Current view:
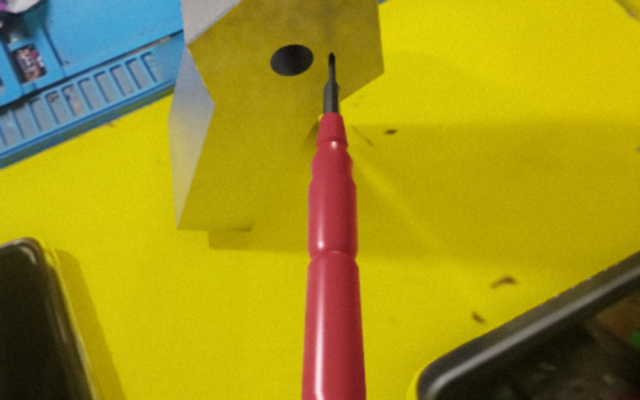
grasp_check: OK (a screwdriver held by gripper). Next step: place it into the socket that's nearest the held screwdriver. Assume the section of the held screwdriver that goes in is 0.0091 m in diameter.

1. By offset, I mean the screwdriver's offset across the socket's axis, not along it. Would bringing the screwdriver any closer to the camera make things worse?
Yes
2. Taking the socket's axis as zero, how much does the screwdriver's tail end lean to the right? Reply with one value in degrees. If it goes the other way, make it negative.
-11
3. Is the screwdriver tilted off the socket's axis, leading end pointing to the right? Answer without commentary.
Yes
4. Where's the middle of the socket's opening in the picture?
(291, 60)
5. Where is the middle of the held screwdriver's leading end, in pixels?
(331, 51)
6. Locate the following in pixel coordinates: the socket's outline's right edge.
(313, 55)
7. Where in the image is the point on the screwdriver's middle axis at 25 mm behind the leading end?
(332, 138)
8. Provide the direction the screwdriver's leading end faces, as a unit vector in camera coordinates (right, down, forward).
[0.00, -0.86, 0.51]
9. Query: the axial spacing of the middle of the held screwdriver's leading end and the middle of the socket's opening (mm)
2.0
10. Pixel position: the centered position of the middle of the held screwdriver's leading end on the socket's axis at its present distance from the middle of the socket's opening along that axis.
(293, 66)
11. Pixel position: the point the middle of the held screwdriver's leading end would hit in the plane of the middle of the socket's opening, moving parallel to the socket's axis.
(329, 45)
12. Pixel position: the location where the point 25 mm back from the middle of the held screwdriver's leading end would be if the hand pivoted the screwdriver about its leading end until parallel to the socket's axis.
(354, 135)
